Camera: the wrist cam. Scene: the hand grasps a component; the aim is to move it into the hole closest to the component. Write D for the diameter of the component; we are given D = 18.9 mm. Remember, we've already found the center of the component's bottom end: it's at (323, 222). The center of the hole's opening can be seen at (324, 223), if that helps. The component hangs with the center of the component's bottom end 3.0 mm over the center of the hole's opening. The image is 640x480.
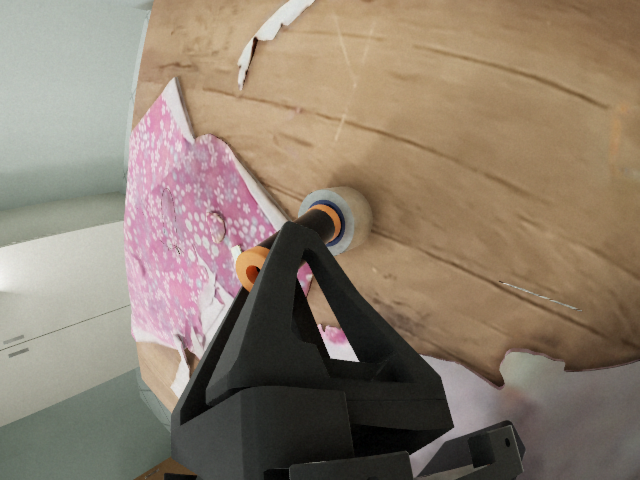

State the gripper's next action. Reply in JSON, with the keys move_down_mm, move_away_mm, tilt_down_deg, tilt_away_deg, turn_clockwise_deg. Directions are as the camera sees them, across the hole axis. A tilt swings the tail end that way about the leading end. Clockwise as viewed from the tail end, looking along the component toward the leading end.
{"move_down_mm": 0.5, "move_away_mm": 1.5, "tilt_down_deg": -12, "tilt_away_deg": 4, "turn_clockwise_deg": 0}
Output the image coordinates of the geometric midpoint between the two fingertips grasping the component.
(286, 242)
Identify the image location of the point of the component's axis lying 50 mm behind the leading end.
(266, 267)
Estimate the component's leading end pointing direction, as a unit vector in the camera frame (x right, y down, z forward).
[0.43, -0.37, 0.82]
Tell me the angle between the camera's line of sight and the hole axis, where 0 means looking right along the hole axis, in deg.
35 degrees
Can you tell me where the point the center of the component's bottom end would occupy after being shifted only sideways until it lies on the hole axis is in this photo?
(321, 224)
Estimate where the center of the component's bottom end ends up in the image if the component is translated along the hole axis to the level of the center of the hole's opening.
(326, 221)
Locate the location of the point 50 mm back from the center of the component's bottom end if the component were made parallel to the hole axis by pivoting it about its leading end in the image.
(250, 243)
